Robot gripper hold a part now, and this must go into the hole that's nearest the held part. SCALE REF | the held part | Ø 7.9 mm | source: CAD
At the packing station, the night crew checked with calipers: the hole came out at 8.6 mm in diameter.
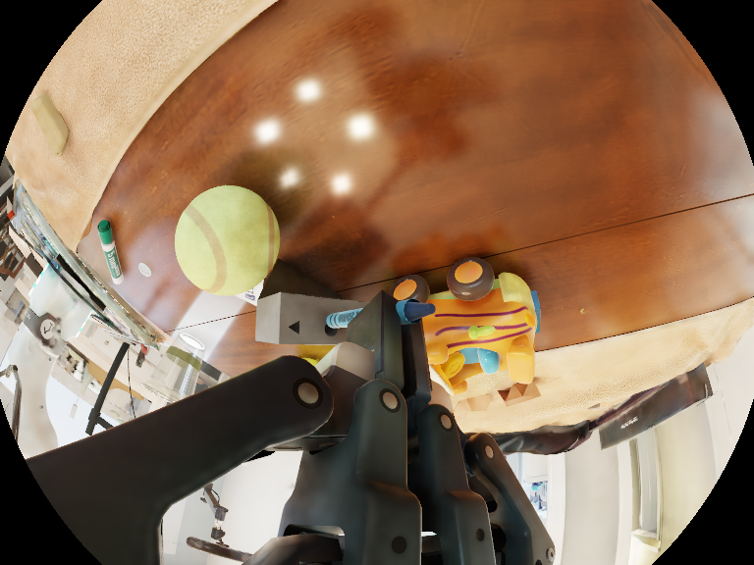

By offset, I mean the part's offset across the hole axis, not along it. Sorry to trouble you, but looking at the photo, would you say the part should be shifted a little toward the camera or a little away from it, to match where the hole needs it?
away

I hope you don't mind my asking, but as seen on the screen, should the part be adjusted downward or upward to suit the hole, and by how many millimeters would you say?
Downward, 4.5 mm

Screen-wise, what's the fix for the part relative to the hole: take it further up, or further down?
Take it further down on the screen.

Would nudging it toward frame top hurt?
Yes

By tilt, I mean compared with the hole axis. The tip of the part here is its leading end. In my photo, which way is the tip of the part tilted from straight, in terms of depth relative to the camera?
Away from the camera

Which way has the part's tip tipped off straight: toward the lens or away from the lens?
Away from the lens, by 11°.

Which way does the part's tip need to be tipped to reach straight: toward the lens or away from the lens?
Toward the lens, by 11°.
